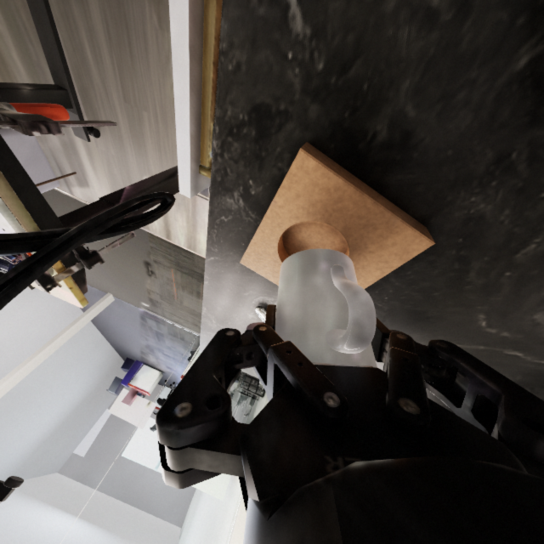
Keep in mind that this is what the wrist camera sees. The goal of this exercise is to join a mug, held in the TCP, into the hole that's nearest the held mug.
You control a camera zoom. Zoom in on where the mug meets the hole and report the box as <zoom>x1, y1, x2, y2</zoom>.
<zoom>230, 170, 450, 390</zoom>
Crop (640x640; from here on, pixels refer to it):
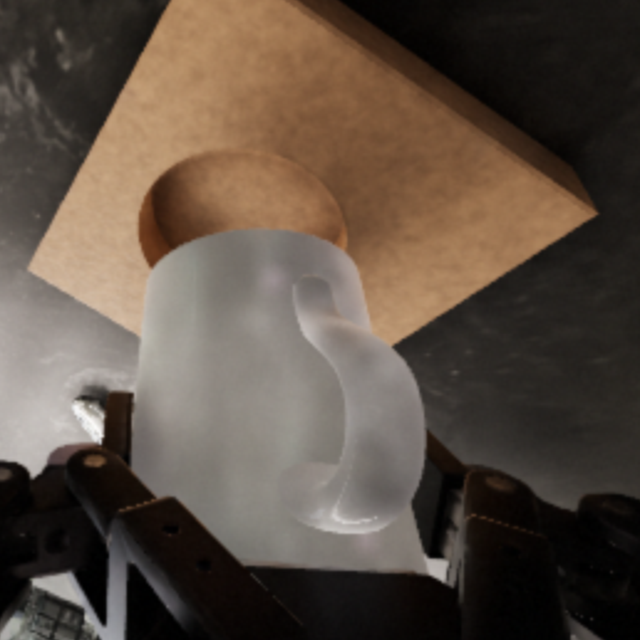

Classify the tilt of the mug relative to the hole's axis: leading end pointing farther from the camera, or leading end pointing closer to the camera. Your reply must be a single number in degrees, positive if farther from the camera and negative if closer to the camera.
-19

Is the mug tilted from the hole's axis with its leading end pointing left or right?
left
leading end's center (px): (248, 284)
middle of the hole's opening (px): (236, 242)
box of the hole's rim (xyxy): [137, 148, 346, 317]
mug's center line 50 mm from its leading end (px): (257, 443)
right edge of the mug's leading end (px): (352, 287)
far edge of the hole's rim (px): (220, 314)
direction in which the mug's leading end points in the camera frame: [0.06, -0.87, 0.48]
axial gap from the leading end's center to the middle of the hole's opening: 22.1 mm
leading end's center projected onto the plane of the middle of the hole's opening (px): (256, 244)
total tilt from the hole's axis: 23 deg
